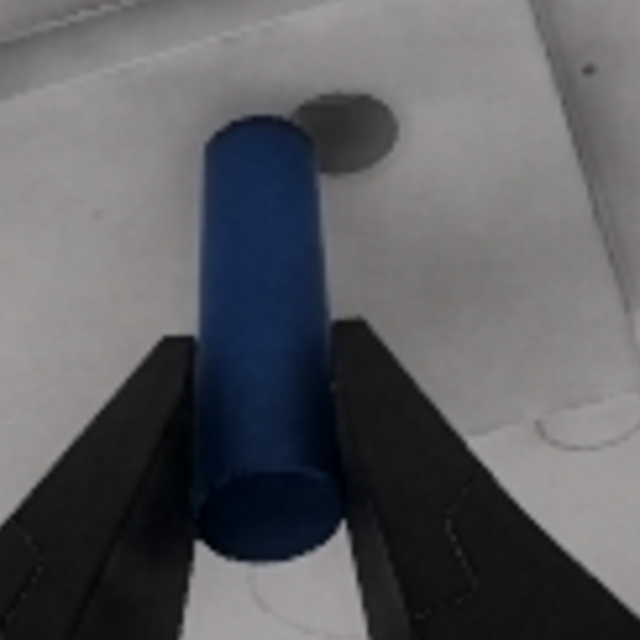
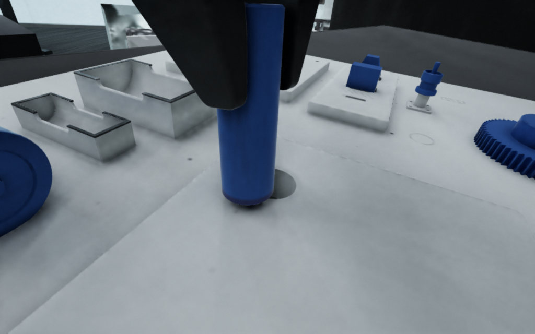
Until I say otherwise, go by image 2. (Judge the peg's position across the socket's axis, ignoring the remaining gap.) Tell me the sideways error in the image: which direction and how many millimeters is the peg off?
Left, 7.7 mm
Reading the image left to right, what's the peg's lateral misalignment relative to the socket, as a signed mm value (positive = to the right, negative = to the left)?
-7.7 mm
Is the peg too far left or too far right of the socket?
left
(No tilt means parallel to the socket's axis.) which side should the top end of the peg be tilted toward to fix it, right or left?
right
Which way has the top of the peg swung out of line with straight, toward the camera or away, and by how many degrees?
Away from the camera, 2.9°
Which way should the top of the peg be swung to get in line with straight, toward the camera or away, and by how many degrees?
Toward the camera, 2.9°
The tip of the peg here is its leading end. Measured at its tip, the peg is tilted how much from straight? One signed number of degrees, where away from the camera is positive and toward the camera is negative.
-2.9°
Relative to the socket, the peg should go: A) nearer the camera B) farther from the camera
B
